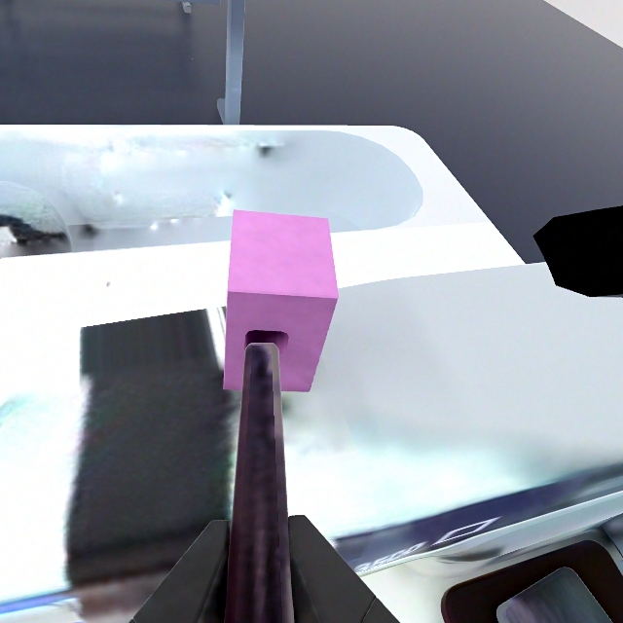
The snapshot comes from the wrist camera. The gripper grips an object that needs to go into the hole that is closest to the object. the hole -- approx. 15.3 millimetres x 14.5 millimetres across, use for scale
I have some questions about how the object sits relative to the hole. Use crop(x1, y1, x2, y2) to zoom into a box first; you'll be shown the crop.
crop(140, 260, 350, 470)
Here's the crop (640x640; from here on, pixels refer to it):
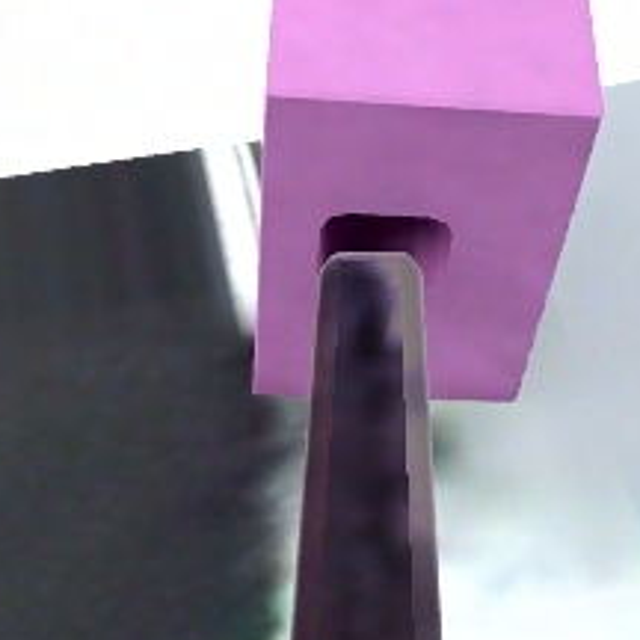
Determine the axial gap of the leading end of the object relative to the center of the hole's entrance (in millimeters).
9.7 mm
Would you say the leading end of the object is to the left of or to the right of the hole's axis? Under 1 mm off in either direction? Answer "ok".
Left
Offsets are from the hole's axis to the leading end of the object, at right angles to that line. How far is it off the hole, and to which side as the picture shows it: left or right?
1.4 mm to the left
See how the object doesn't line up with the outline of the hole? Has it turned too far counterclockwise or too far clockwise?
counterclockwise
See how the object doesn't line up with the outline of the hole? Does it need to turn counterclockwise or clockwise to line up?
clockwise
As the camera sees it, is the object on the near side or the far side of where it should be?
the near side
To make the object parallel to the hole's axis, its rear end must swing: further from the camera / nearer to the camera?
Further
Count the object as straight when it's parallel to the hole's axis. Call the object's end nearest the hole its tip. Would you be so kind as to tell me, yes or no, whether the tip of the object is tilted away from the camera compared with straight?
Yes
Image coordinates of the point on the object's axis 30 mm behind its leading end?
(368, 516)
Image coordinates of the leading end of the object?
(371, 278)
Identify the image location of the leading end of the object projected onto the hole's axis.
(383, 321)
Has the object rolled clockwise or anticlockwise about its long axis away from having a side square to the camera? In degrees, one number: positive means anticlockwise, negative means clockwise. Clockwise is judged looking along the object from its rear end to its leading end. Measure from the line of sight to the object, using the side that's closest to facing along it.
+1
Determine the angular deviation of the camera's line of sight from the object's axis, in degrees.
47 degrees
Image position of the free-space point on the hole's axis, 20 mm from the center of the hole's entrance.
(383, 401)
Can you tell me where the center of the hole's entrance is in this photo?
(383, 253)
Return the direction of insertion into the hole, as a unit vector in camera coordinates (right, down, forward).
[-0.06, -0.76, 0.65]
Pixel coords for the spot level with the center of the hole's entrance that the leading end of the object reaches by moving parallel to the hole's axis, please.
(372, 208)
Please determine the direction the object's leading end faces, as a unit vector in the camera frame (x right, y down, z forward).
[-0.07, -0.68, 0.73]
